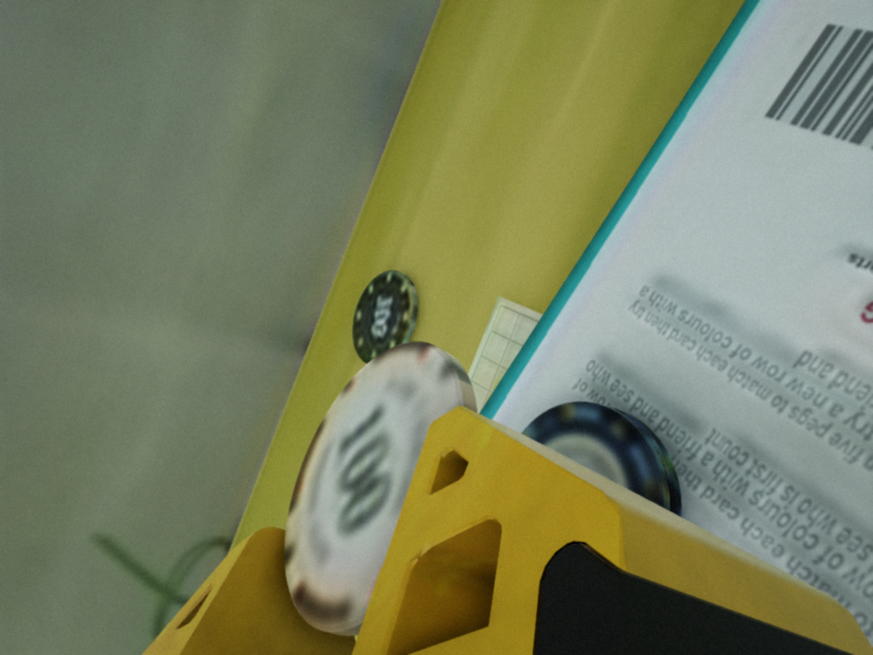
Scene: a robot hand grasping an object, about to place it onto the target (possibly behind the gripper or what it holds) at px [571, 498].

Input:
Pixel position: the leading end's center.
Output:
(381, 480)
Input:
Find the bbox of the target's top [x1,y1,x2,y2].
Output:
[499, 400, 661, 603]
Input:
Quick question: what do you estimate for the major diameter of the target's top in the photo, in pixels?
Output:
203
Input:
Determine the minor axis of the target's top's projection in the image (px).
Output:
161
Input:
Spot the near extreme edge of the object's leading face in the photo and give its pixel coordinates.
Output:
(473, 486)
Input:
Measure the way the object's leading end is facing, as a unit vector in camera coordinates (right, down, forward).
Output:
[0.76, 0.43, 0.49]
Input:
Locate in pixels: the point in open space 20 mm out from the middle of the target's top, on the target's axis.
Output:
(506, 491)
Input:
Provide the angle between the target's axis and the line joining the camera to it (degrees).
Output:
36
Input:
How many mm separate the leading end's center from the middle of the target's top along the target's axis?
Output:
57 mm
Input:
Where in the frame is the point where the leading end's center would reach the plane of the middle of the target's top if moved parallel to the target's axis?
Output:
(612, 503)
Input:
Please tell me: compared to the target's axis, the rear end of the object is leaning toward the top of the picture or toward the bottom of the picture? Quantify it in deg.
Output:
13° up
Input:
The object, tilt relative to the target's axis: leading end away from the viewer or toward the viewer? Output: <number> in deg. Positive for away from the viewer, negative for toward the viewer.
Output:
-6
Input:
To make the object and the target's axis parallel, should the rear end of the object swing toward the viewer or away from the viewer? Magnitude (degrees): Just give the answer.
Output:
6° toward
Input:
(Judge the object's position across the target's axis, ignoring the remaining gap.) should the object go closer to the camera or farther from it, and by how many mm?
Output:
farther from the camera, 10 mm
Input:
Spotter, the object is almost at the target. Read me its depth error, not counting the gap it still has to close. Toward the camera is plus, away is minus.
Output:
+10 mm
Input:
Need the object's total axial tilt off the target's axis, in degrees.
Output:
14
